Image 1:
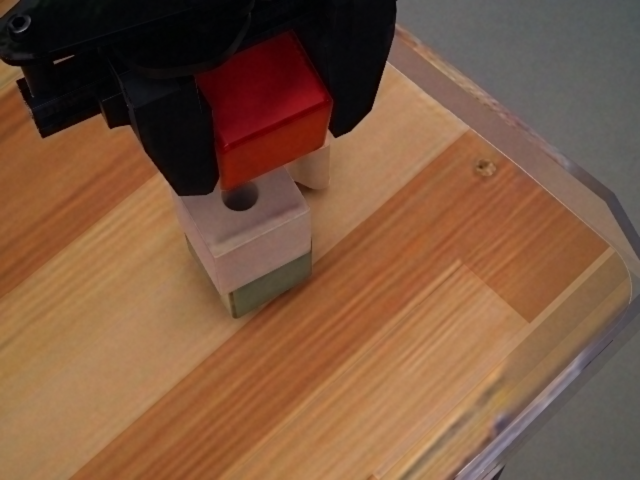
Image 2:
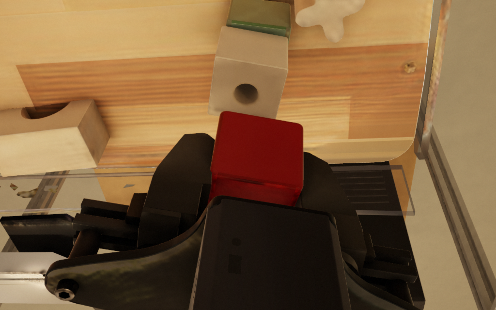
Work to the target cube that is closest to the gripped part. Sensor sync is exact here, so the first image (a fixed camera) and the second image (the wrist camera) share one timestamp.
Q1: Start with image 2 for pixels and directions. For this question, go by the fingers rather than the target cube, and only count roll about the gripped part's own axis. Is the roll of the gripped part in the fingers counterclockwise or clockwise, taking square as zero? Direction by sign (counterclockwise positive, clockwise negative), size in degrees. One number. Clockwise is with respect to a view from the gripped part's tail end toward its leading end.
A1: 0
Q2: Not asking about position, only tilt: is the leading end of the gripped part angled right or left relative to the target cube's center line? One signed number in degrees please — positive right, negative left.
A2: 1
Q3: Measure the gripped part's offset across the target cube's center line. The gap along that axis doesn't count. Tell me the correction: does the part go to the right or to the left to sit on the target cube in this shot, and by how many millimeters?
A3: To the left, 5.2 millimeters
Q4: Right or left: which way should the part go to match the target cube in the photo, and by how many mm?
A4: Left, 5.2 mm
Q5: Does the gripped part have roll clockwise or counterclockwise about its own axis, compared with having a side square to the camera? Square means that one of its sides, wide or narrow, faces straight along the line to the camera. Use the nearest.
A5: Clockwise
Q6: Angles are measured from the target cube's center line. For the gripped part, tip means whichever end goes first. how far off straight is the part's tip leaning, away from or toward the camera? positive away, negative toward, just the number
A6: -9°
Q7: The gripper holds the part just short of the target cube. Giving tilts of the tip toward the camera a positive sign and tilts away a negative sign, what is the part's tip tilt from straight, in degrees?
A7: +9°
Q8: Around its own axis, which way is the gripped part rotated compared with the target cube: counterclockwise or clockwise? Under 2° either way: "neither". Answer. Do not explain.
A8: neither
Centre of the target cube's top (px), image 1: (238, 191)
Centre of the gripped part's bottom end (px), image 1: (247, 120)
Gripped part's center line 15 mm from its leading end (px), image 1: (248, 96)
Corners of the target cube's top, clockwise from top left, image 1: (164, 174), (262, 127), (312, 208), (213, 259)
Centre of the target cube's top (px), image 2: (246, 93)
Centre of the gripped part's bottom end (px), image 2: (254, 144)
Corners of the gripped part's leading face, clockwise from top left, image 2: (221, 107), (303, 122), (283, 175), (211, 163)
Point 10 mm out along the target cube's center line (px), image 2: (244, 106)
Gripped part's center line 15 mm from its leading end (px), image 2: (252, 175)
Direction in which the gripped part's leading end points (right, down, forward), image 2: [0.07, -0.75, 0.66]
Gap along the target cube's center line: 33.6 mm
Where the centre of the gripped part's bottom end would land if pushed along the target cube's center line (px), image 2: (258, 94)
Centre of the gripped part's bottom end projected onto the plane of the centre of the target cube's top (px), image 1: (253, 181)
